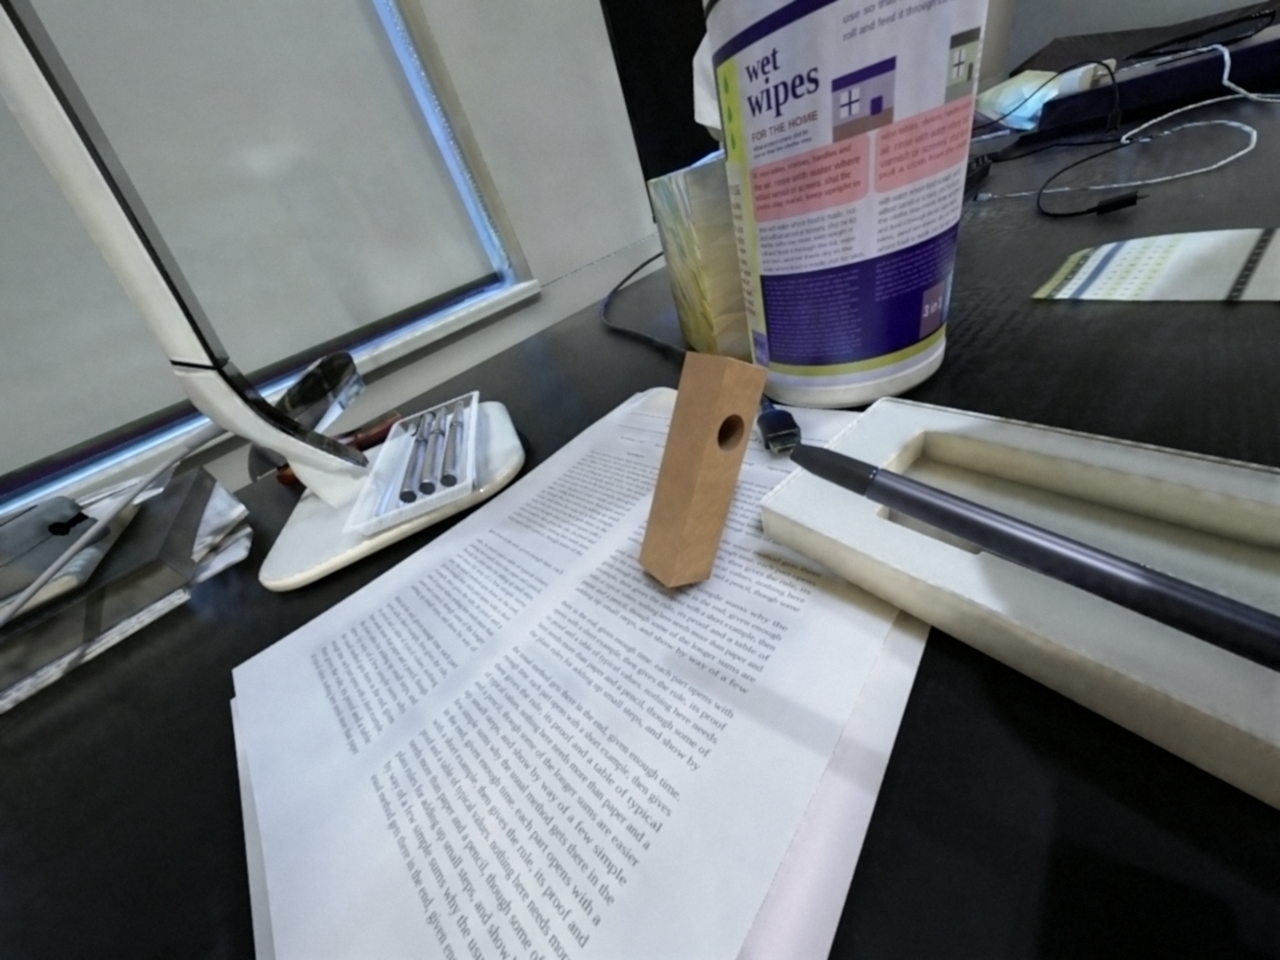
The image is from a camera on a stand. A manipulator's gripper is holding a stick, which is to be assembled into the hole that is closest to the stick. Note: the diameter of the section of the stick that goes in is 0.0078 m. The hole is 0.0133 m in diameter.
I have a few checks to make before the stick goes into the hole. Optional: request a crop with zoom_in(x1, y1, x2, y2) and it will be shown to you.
zoom_in(640, 310, 920, 590)
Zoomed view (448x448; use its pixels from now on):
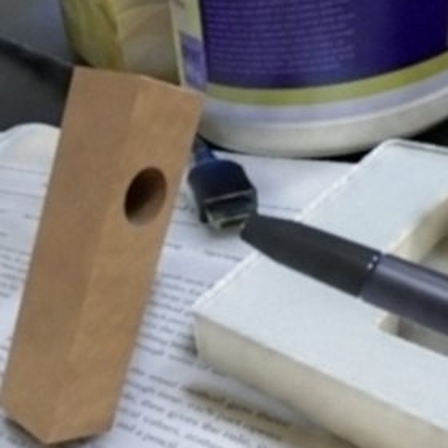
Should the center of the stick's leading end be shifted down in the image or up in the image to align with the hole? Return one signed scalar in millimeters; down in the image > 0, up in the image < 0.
0.6
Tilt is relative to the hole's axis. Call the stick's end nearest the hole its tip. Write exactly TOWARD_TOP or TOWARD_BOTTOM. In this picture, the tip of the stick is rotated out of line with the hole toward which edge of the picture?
TOWARD_TOP
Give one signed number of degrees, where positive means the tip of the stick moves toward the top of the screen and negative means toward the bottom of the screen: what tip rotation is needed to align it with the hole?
-4
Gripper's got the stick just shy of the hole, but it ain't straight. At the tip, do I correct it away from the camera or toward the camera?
Away
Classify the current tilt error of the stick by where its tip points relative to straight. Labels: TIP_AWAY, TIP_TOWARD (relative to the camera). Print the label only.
TIP_TOWARD
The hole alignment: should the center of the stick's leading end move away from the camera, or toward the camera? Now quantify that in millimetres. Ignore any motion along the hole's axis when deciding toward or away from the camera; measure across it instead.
Away, 10.0 mm
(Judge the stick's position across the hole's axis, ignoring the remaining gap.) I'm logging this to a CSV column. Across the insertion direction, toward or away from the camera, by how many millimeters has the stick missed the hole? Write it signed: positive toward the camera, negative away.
10.0
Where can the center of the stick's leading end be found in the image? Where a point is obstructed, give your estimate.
(242, 224)
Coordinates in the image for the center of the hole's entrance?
(145, 197)
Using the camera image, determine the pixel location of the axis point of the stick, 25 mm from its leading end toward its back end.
(396, 285)
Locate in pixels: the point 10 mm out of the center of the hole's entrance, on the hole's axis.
(182, 209)
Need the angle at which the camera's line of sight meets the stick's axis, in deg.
72°
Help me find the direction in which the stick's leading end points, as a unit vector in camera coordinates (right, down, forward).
[-0.72, -0.41, 0.56]
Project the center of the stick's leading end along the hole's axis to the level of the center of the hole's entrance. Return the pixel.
(117, 185)
